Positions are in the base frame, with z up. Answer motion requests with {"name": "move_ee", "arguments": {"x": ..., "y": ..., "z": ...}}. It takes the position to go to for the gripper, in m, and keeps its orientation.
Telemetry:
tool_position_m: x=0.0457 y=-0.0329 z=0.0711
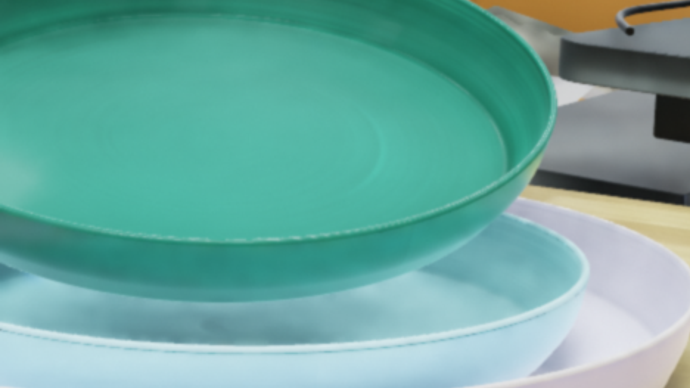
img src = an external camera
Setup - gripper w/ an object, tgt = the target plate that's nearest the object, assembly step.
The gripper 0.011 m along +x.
{"name": "move_ee", "arguments": {"x": 0.0567, "y": -0.0329, "z": 0.0711}}
